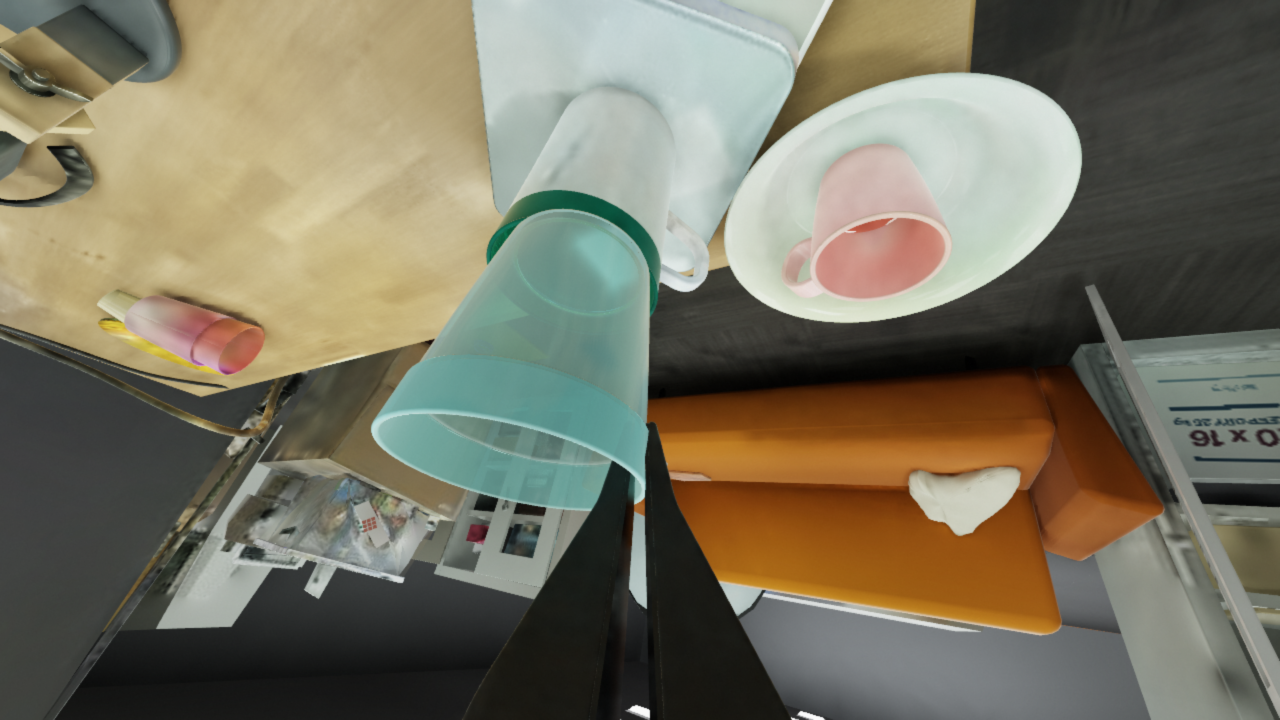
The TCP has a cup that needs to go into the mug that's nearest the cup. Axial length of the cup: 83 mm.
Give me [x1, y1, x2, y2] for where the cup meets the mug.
[230, 0, 880, 650]
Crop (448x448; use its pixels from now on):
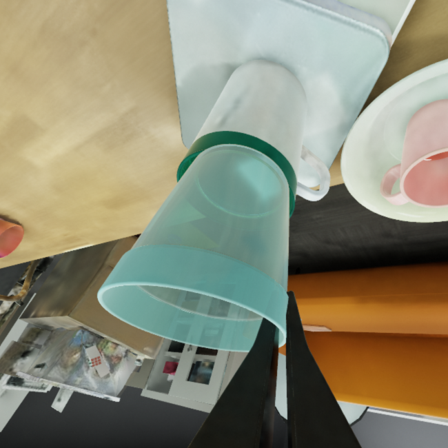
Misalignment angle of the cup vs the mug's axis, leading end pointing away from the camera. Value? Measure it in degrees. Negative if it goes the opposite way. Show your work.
If it were straight, the cup would be seen about 51° from end-on
It's seen about 46° from end-on
Its rear end leans 51 - 46 = 5° toward the camera, so its leading end points away from the camera
=> 5
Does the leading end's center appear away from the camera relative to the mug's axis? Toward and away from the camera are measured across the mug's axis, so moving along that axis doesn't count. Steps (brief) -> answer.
Leading end at (241, 184), mug at (236, 197)
Gap along the axis ≈ 3.2 mm
Pushed straight in, it lands at (242, 180)
Its miss has a component of 18.7 px toward the camera
Scale that way ≈ 1.04 px/mm
Offset = 18.7 / 1.04 = 18.0 mm
=> no
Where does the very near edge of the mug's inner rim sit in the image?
(248, 158)
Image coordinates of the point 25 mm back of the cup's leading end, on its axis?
(230, 217)
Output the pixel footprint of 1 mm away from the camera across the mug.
1.0
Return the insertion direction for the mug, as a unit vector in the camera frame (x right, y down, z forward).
[0.17, -0.86, 0.49]
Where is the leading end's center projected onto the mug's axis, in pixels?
(234, 201)
